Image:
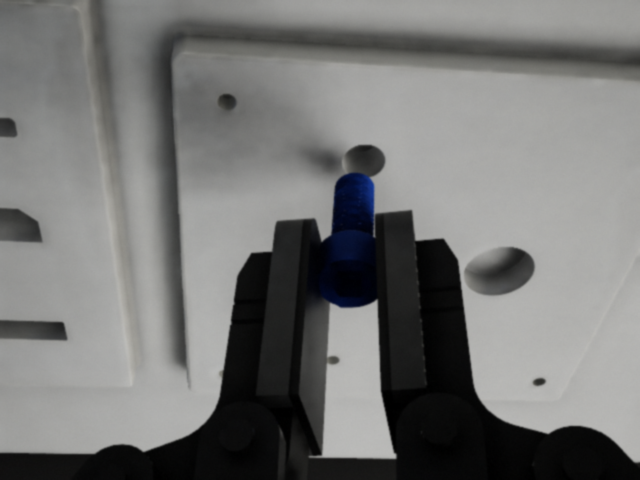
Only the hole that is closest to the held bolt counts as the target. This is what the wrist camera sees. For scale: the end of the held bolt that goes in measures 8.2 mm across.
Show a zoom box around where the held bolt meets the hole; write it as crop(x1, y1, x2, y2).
crop(230, 110, 450, 330)
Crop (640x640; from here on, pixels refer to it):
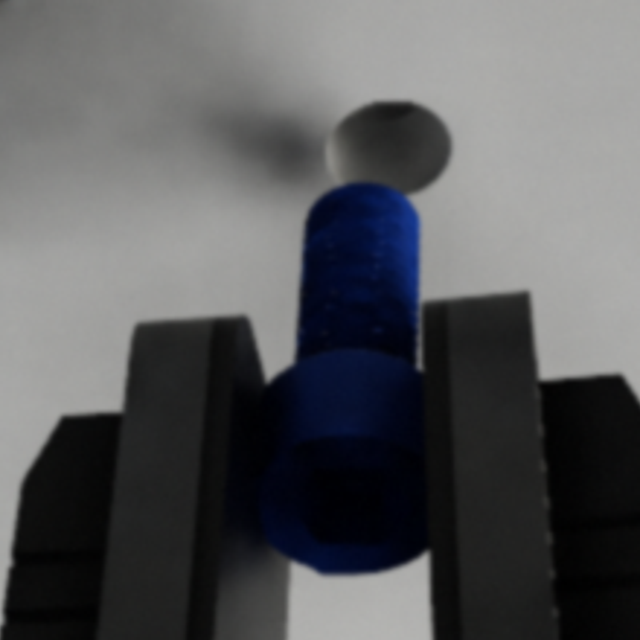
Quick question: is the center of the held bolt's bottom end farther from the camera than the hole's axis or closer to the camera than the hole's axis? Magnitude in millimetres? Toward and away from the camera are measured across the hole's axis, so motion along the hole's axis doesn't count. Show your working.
Leading end at [362, 225], hole at [389, 151]
Gap along the axis ≈ 6.0 mm
Pushed straight in, it lands at [356, 172]
Its miss has a component of 17.4 px farther from the camera
Scale that way ≈ 10.65 px/mm
Offset = 17.4 / 10.65 = 1.6 mm
=> 1.6 mm farther
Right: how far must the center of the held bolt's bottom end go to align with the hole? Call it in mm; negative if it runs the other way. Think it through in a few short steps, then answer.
Leading end at [362, 225], hole at [389, 151]
Gap along the axis ≈ 6.0 mm
Pushed straight in, it lands at [356, 172]
Its miss has a component of 34.5 px left
Scale that way ≈ 13.66 px/mm
Offset = 34.5 / 13.66 = 2.5 mm
=> 2.5
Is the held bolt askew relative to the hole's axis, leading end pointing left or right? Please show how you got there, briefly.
Leading end at [362, 225]
20 mm back along its center line: [354, 417]
If it were straight, that would be at [382, 424]
The difference has a component of 27.8 px left
At about 15.36 px/mm, that's 27.8 / 15.36 = 1.8 mm
Its rear end leans asin(1.8 / 20) = 5° that way, so its leading end points right
=> Right
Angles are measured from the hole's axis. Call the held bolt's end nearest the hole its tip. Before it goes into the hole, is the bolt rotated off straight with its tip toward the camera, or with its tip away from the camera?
It's rotated with its tip away from the camera.
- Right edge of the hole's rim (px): [450, 144]
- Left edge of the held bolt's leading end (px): [304, 229]
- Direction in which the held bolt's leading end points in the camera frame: [0.06, -0.67, 0.74]
